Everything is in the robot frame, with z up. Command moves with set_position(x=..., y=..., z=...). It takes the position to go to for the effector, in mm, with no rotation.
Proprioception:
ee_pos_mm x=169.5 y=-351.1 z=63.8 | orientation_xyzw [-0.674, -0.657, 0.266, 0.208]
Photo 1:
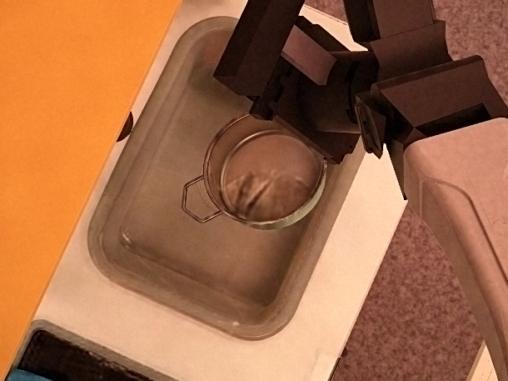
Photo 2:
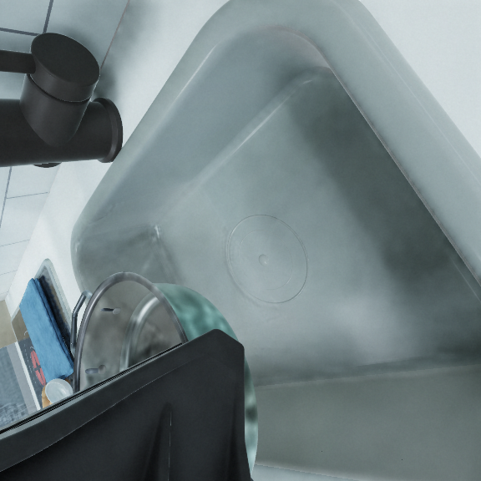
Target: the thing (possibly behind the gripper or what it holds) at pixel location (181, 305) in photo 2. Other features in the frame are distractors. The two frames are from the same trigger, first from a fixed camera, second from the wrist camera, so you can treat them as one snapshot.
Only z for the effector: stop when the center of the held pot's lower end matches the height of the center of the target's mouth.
set_position(x=169.5, y=-351.1, z=40.3)

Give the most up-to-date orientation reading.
[-0.674, -0.657, 0.266, 0.208]
